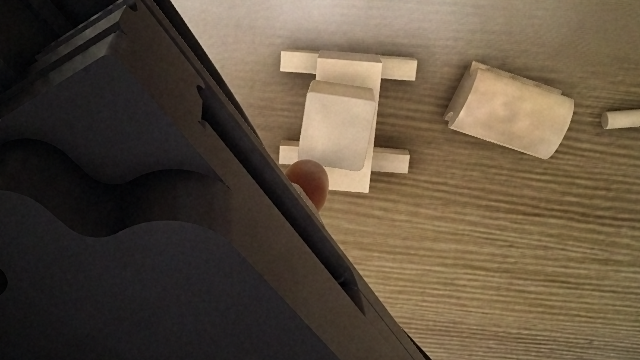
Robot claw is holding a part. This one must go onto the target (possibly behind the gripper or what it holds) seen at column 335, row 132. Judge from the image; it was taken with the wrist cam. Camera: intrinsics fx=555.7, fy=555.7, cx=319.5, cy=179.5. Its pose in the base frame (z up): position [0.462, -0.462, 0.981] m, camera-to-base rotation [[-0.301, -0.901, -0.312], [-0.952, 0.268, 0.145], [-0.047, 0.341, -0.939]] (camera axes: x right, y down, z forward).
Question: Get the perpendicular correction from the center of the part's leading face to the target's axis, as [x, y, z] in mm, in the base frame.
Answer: [12.8, -15.6, 0.0]

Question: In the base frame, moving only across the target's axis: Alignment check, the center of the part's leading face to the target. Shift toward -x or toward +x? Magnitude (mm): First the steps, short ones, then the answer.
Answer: Move to the right ≈ 8.6 mm, along [-0.43, -0.90, 0.00]
Move further from the camera ≈ -18.3 mm, along [-0.90, 0.43, 0.00]
x: 8.6 × -0.43 + -18.3 × -0.9 = 12.8 mm
So: 12.8 mm +x

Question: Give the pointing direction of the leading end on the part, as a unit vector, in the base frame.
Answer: [-0.08, -0.02, -1.00]

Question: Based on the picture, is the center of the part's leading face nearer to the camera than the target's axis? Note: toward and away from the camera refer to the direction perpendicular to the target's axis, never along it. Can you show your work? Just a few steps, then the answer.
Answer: Leading end at [307, 178], target at [335, 132]
Gap along the axis ≈ 8.9 mm
Pushed straight on, it lands at [309, 171]
Its miss has a component of 42.3 px further from the camera
Scale that way ≈ 2.32 px/mm
Offset = 42.3 / 2.32 = 18.2 mm
So: No

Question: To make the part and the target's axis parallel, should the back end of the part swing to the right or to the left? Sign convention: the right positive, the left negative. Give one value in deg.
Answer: 3
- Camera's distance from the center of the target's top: 22.7 cm
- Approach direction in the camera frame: [0.05, -0.34, 0.94]
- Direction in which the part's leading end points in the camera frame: [0.09, -0.27, 0.96]
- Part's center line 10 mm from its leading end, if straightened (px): [305, 187]
